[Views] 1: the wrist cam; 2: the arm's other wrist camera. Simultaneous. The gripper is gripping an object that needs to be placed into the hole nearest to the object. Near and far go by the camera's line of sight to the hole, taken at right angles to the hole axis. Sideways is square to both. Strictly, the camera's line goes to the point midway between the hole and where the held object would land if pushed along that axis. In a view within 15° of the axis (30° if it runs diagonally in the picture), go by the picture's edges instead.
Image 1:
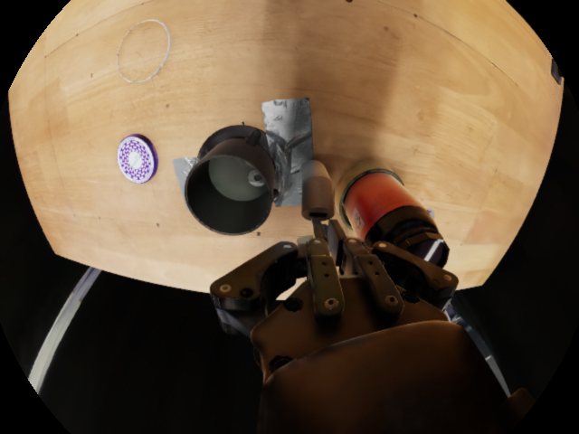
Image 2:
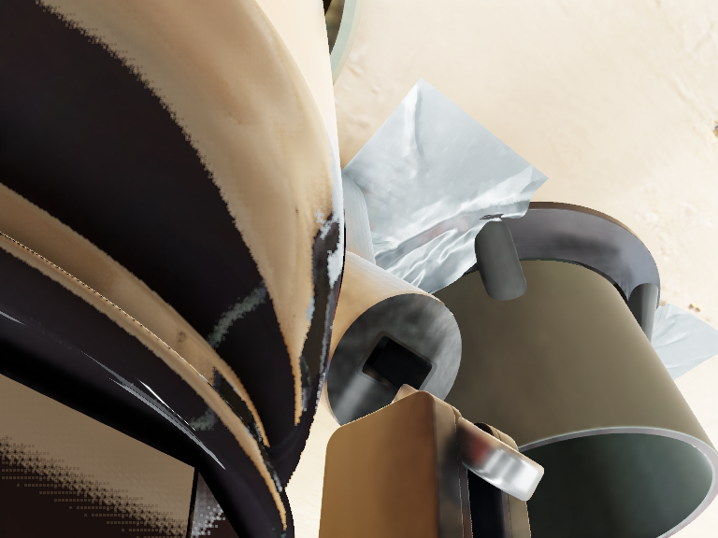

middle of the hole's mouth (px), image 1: (318, 214)
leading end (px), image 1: (322, 224)
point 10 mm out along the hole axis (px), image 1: (318, 225)
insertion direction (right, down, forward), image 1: [0.04, -0.91, 0.42]
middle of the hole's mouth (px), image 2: (398, 368)
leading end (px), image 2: (410, 404)
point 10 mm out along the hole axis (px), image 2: (429, 392)
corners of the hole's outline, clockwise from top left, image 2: (383, 334), (433, 365), (412, 399), (359, 370)
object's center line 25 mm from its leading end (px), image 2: (520, 477)
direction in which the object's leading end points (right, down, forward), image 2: [-0.50, -0.19, 0.85]
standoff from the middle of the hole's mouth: 10.5 mm
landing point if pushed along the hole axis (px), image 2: (378, 377)
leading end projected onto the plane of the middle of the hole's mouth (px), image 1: (321, 213)

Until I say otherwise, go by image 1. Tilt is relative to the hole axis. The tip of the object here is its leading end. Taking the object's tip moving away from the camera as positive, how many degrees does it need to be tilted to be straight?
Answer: 5°

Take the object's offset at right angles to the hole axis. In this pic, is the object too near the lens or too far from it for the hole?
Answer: Too near

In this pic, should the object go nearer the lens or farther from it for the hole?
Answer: Farther

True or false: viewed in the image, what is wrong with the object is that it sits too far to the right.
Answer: True

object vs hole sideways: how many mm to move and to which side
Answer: 3.2 mm, left

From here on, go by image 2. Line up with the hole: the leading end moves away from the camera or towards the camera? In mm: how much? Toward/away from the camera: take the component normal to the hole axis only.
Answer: away, 2.3 mm
